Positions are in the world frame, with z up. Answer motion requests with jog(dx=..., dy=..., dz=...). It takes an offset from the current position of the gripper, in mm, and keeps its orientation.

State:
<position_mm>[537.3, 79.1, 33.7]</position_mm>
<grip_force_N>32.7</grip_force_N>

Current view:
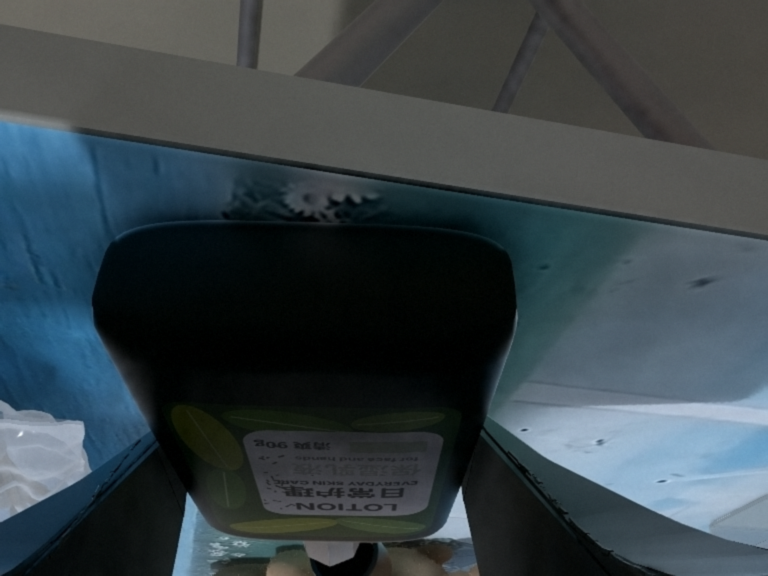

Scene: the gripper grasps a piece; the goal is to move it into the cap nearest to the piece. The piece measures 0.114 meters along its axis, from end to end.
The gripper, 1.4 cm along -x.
jog(dx=-14.0, dy=0.0, dz=0.0)
